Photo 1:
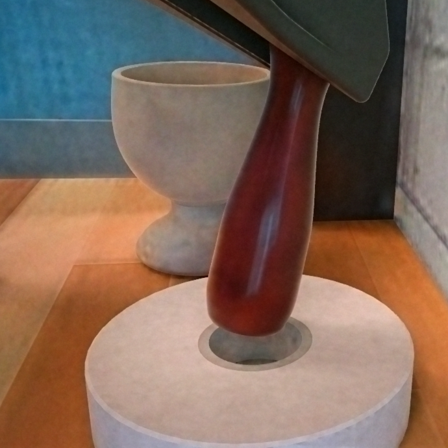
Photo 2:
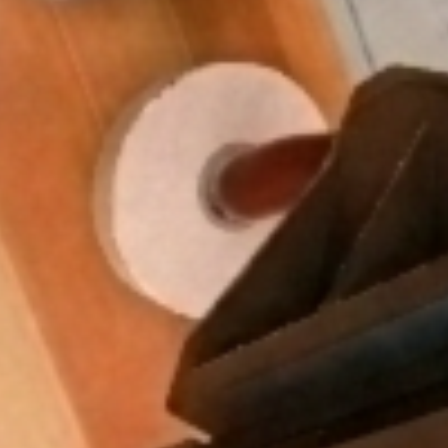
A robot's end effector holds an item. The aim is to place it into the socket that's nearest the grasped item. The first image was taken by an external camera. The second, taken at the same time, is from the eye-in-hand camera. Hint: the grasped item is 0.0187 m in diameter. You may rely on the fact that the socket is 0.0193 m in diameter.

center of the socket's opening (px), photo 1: [255, 339]
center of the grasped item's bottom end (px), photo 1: [245, 322]
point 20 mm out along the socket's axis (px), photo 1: [254, 252]
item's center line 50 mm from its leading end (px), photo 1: [298, 85]
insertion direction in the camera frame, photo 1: [-0.05, 0.94, 0.35]
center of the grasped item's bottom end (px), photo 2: [238, 189]
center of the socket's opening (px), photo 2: [238, 185]
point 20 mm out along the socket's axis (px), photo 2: [277, 191]
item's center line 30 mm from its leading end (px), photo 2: [313, 165]
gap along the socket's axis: 3.9 mm
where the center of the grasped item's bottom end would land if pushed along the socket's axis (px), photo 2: [231, 188]
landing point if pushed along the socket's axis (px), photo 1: [245, 338]

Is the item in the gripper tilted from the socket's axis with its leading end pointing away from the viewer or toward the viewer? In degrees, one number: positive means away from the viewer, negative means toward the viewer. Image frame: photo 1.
-9

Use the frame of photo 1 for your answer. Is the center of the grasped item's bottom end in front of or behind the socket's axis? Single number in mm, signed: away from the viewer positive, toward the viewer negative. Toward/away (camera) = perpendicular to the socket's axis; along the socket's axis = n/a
0.4

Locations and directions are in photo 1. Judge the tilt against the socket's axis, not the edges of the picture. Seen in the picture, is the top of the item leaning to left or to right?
right

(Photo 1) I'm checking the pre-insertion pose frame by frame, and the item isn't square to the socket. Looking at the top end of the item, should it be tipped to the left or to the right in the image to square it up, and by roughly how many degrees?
To the left, about 13°

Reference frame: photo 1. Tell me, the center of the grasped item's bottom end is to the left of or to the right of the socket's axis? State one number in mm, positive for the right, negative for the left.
-2.1

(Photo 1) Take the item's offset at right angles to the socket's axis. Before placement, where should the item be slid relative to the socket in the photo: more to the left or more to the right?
It should be slid more to the right.
